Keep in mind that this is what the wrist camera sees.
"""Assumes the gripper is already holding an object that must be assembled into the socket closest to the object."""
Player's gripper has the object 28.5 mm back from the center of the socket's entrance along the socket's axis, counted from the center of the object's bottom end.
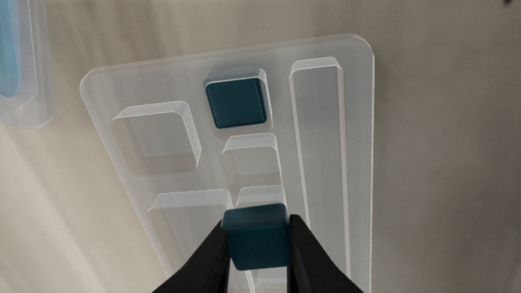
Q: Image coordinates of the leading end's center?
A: (260, 226)
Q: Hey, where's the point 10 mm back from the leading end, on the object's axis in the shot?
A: (258, 250)
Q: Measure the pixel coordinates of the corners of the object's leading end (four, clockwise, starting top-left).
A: (223, 207), (285, 199), (296, 243), (239, 249)
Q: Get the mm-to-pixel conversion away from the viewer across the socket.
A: 2.0
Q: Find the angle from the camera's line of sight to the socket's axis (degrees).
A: 37.7 degrees
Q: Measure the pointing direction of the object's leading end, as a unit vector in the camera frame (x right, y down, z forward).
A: [0.06, -0.54, 0.84]
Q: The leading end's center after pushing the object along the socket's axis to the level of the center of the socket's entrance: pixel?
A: (266, 173)
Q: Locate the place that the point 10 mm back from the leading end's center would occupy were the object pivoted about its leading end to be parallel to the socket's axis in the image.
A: (258, 250)
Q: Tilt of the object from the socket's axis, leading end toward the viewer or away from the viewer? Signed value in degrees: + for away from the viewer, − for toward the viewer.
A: 0.5
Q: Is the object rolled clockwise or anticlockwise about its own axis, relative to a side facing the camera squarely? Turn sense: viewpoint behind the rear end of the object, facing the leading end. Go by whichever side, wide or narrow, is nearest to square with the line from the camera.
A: Anticlockwise
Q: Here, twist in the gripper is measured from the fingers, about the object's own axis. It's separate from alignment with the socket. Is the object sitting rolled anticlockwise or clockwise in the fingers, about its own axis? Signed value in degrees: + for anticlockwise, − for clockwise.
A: 15.0
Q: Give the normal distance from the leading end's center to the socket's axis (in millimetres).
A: 5.7 mm
